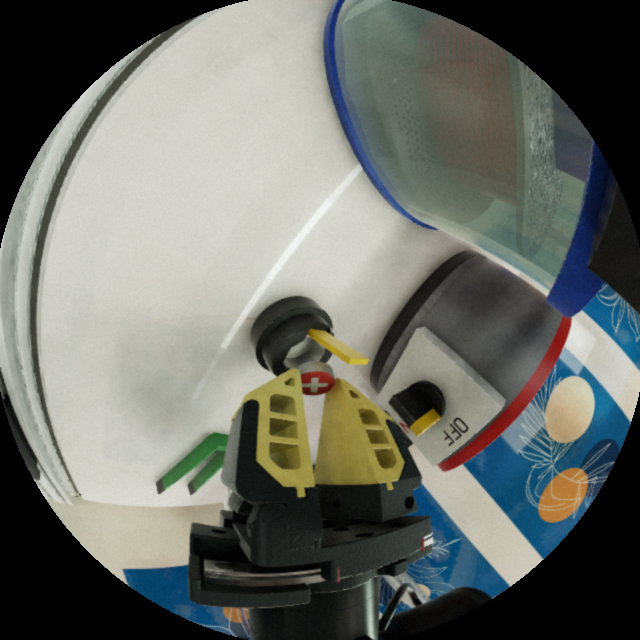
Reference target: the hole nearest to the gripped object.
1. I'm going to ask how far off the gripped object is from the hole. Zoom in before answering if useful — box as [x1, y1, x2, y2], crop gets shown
[250, 320, 360, 430]
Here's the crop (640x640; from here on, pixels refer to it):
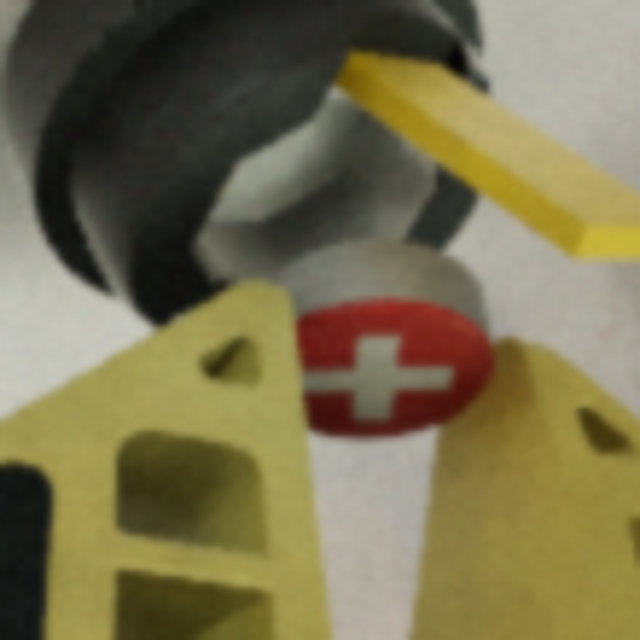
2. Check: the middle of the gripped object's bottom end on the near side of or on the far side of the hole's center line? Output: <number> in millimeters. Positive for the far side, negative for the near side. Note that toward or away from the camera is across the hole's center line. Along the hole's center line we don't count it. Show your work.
Leading end at [369, 310], hole at [314, 227]
Gap along the axis ≈ 11.4 mm
Pushed straight in, it lands at [315, 229]
Its miss has a component of 2.4 px to the far side
Scale that way ≈ 5.91 px/mm
Offset = 2.4 / 5.91 = 0.4 mm
=> 0.4
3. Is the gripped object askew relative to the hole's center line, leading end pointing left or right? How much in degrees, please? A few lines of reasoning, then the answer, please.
Leading end at [369, 310]
10 mm back along its center line: [376, 398]
If it were straight, that would be at [421, 387]
The difference has a component of 42.7 px left
At about 11.02 px/mm, that's 42.7 / 11.02 = 3.9 mm
Its back end leans asin(3.9 / 10) = 23° that way, so its leading end points right
=> 23 degrees right
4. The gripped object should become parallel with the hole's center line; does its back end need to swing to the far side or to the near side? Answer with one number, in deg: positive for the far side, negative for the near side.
8
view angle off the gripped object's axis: 54 degrees
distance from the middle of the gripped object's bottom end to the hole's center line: 0.4 mm
